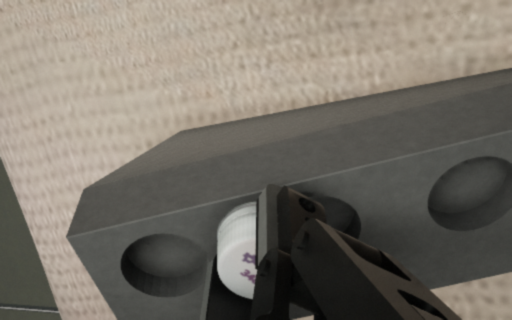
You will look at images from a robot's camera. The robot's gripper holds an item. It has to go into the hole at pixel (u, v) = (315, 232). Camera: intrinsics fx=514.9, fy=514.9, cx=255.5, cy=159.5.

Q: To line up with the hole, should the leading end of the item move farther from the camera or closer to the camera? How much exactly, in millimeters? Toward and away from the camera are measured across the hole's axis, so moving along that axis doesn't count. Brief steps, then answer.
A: Leading end at (259, 234), hole at (315, 232)
Gap along the axis ≈ 3.9 mm
Pushed straight in, it lands at (259, 227)
Its miss has a component of 13.5 px closer to the camera
Scale that way ≈ 2.0 px/mm
Offset = 13.5 / 2.0 = 6.8 mm
=> 6.8 mm farther
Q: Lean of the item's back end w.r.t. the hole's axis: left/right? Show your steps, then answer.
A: Leading end at (259, 234)
10 mm back along its center line: (259, 253)
If it were straight, that would be at (261, 253)
The difference has a component of 1.9 px left
At about 2.83 px/mm, that's 1.9 / 2.83 = 0.7 mm
Its back end leans asin(0.7 / 10) = 4° that way, so its leading end points right
=> left
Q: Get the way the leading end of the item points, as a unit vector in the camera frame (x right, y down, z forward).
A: [0.01, -0.55, 0.84]
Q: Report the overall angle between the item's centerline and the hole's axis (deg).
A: 4
